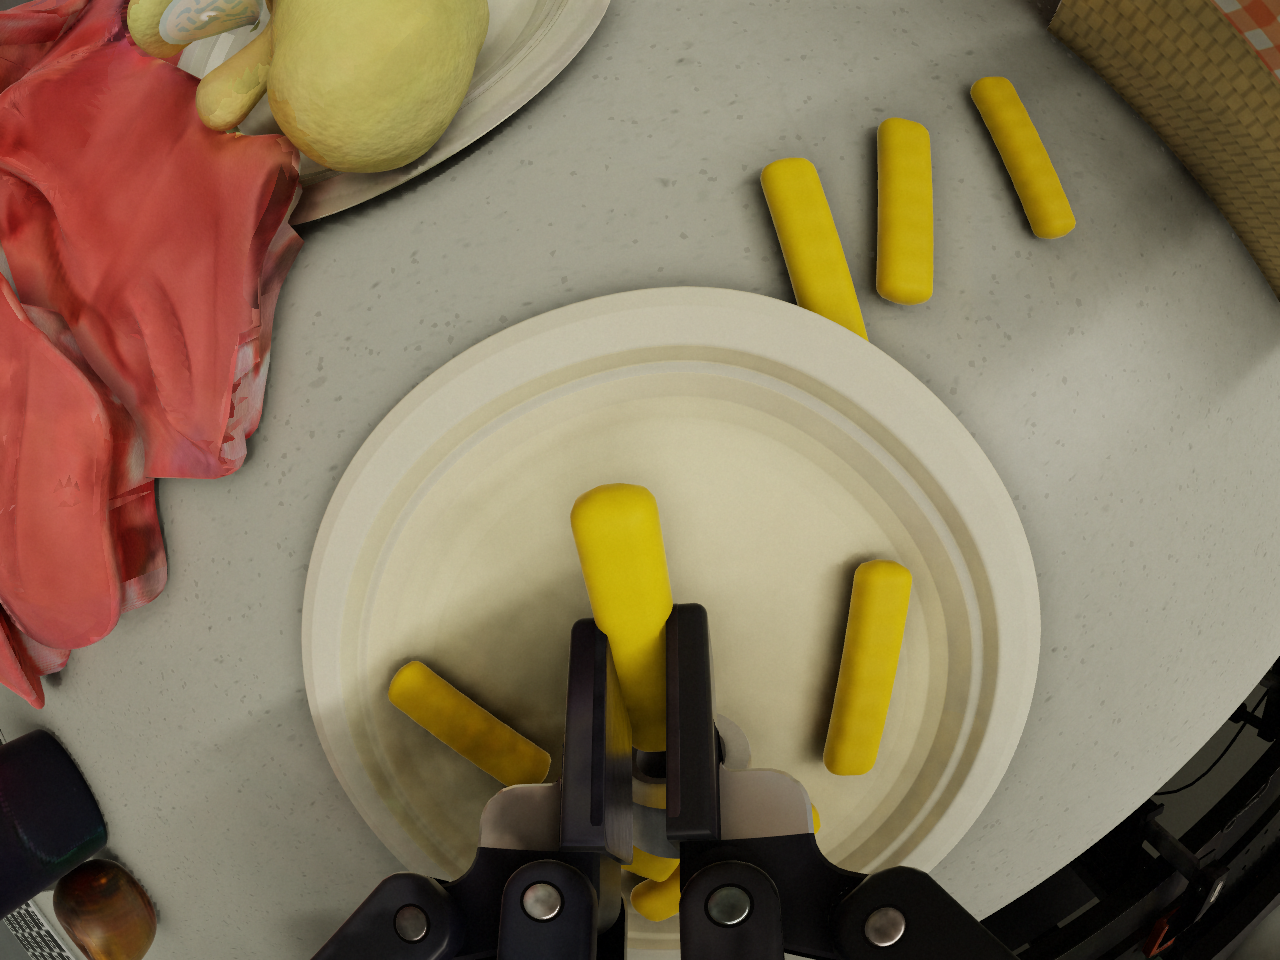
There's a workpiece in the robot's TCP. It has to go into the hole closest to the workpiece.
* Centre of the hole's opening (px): (676,754)
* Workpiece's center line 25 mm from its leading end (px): (641,648)
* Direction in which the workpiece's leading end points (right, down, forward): [0.15, 0.89, 0.42]
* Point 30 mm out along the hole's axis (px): (658,632)
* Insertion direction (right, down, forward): [0.14, 0.95, 0.29]
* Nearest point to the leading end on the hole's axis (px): (673,736)
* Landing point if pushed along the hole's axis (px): (664,757)
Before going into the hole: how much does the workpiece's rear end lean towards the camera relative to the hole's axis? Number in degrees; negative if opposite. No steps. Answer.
8
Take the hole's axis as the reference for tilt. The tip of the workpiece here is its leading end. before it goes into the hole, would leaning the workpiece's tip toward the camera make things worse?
no
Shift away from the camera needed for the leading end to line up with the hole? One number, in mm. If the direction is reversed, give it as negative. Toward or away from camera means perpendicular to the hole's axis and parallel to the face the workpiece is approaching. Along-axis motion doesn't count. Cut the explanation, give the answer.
0.4
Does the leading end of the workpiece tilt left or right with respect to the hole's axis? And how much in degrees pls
2 degrees right
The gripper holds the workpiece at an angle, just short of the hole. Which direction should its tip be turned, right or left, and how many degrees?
Left, 2 degrees
